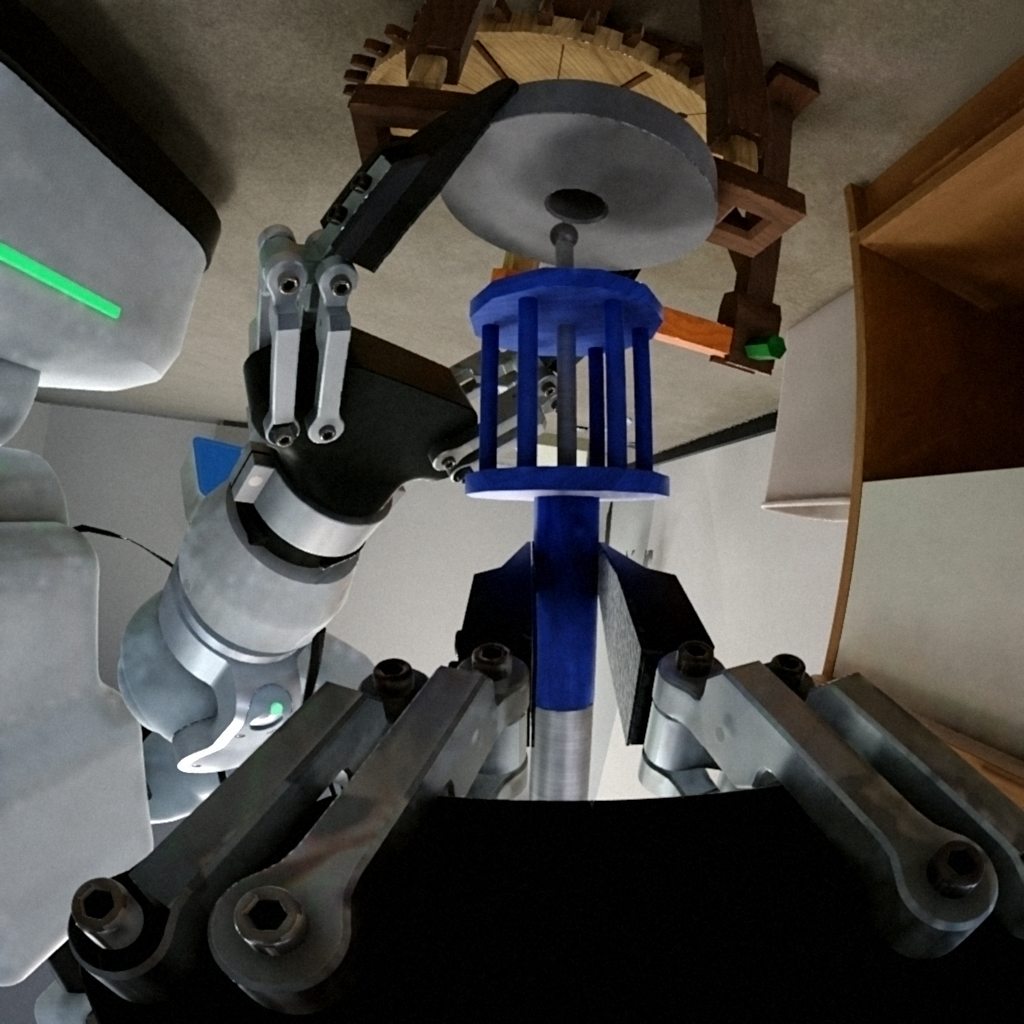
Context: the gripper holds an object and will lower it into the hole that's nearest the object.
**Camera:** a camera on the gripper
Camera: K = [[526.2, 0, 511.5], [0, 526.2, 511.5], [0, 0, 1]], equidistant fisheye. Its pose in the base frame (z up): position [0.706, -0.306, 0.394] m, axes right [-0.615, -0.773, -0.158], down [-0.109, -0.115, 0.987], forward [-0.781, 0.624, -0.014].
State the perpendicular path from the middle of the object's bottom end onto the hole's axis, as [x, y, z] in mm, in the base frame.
[-3.2, -1.1, 0.0]
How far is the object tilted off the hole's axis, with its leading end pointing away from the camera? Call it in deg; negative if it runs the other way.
0
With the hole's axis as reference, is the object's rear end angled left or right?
Right
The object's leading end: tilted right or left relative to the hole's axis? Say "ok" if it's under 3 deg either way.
Left
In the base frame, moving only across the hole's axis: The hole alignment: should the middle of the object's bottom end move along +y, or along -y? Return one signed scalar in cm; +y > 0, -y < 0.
-0.11
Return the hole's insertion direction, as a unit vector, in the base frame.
[0.00, 0.00, -1.00]
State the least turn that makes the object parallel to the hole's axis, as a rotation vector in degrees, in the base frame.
[-7, 5, 0]
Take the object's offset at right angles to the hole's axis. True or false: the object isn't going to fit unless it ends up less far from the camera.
False
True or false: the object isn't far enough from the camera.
True
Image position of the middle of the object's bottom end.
(563, 224)
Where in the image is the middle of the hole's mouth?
(576, 207)
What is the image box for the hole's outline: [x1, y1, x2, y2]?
[546, 189, 606, 223]
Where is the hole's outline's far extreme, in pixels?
(573, 222)
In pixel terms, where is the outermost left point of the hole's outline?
(546, 202)
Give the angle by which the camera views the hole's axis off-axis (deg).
55
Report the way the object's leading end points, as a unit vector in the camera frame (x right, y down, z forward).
[0.01, -1.00, 0.02]
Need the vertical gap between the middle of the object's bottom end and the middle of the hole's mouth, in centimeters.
0.81
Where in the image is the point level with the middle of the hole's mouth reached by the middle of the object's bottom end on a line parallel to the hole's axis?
(567, 202)
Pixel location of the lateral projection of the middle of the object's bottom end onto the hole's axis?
(573, 229)
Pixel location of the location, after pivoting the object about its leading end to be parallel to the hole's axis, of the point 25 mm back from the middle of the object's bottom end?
(551, 302)
